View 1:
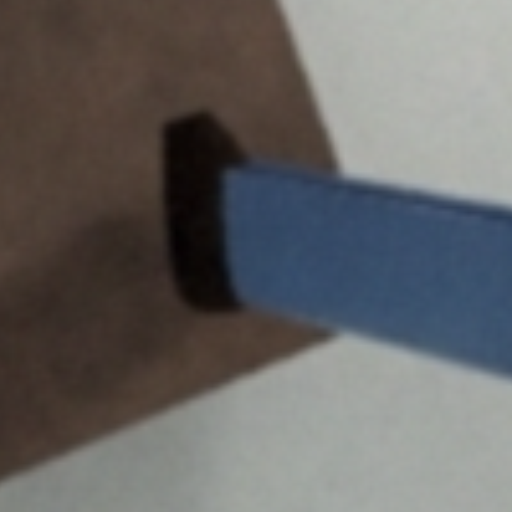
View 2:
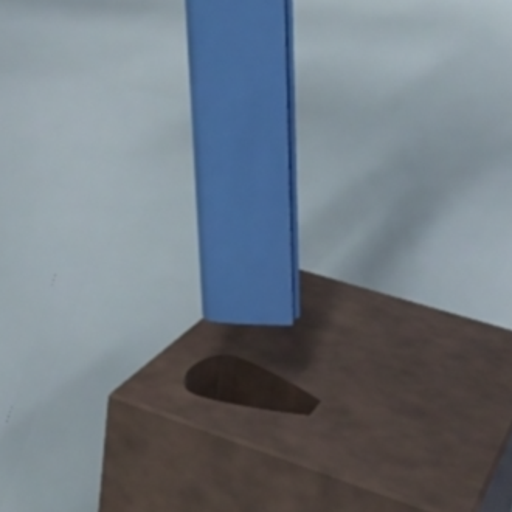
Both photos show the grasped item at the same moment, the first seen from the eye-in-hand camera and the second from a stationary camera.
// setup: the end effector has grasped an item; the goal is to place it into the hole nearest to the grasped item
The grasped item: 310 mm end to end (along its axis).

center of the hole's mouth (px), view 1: (221, 212)
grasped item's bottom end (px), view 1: (259, 234)
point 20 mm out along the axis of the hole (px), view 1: (305, 205)
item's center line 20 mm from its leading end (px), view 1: (371, 261)
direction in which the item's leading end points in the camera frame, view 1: [-0.55, -0.17, 0.82]
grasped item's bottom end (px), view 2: (250, 313)
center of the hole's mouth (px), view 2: (252, 386)
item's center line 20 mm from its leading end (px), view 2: (244, 166)
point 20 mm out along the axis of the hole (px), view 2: (271, 247)
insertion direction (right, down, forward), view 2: [-0.11, 0.93, 0.35]
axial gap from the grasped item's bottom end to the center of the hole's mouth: 10 mm
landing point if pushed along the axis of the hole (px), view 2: (241, 379)
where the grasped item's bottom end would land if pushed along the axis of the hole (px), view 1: (219, 236)
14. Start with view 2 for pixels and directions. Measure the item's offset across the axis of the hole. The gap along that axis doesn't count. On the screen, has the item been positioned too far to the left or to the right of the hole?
It has been positioned too far to the left.
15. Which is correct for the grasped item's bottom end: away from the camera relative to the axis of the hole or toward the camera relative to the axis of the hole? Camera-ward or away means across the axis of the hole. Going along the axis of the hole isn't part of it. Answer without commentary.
away
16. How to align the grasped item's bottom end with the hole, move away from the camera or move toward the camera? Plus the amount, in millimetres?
2 mm toward
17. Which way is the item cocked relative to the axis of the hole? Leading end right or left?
right
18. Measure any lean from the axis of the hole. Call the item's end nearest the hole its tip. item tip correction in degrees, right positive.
-9.0
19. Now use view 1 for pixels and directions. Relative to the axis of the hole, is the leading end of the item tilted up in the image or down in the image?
up
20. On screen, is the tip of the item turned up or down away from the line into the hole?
up
